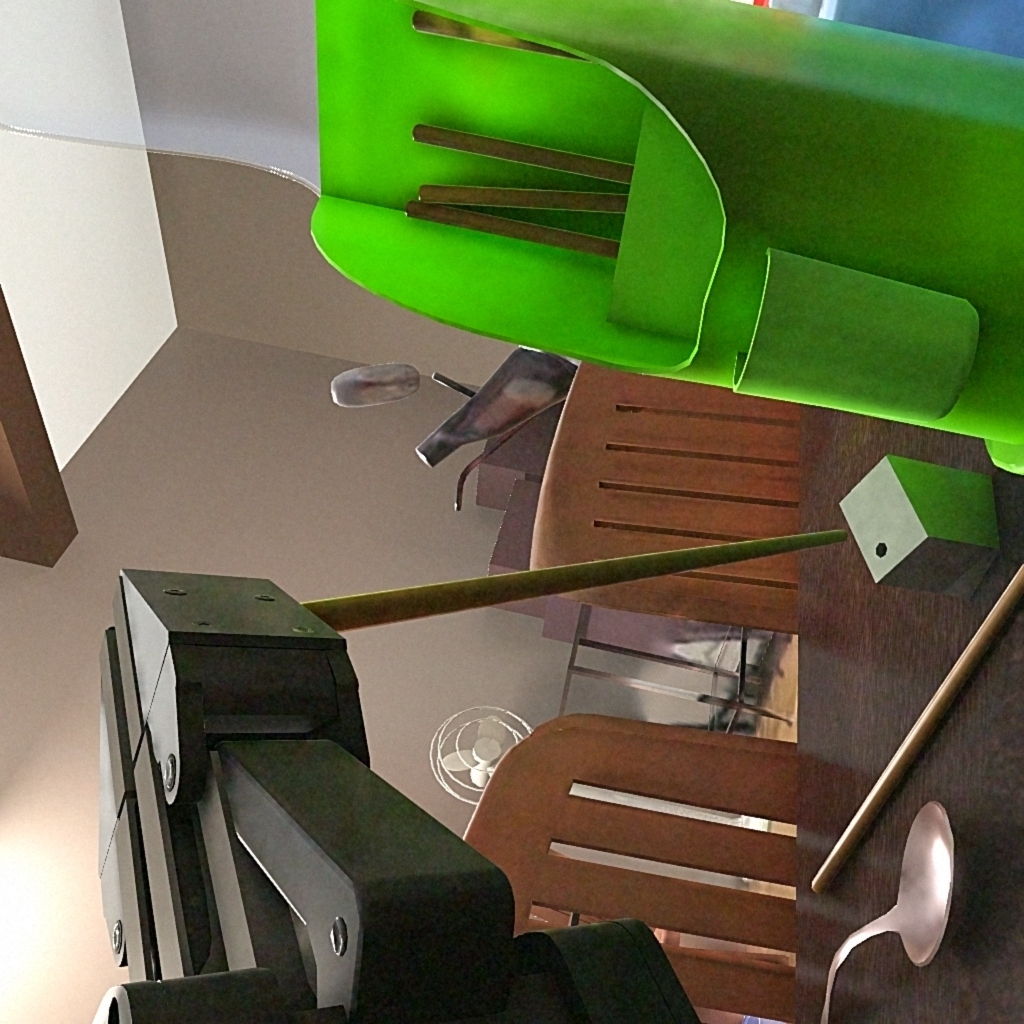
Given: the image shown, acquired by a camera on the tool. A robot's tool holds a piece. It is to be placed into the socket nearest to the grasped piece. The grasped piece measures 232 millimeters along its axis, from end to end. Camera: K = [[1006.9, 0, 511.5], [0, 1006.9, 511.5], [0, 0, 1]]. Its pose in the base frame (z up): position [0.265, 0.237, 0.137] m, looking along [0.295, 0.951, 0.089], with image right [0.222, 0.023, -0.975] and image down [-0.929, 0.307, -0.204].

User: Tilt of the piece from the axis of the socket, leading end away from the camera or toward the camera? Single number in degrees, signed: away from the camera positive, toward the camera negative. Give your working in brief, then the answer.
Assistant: If it were straight, the piece would be seen about 49° from end-on
It's seen about 28° from end-on
Its tail end leans 49 - 28 = 21° toward the camera, so its leading end points away from the camera
Answer: 21
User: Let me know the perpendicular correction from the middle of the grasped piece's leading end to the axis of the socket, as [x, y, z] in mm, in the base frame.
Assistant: [-0.7, 6.1, 2.9]
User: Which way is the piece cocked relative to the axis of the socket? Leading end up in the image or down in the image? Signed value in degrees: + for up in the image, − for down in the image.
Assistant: 9
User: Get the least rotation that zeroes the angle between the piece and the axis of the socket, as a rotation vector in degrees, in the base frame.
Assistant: [-18, 15, 4]
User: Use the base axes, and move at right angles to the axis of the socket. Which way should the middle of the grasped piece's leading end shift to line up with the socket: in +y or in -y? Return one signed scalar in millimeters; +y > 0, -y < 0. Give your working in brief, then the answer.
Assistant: Move down in the image ≈ 2.6 mm, along [-0.95, 0.32, -0.04]
Move away from the camera ≈ 6.3 mm, along [0.27, 0.84, 0.48]
y: 2.6 × 0.32 + 6.3 × 0.84 = 6.1 mm
Answer: 6.1
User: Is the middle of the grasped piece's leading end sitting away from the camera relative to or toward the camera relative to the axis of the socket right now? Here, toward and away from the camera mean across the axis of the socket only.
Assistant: Toward
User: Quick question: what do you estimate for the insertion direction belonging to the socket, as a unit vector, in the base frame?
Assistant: [0.19, 0.44, -0.88]
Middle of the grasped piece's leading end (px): [841, 535]
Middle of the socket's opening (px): [881, 549]
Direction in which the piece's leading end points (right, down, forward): [0.71, -0.06, 0.70]
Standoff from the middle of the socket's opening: 24.3 mm
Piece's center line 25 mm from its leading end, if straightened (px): [782, 525]
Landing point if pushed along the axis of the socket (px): [895, 544]
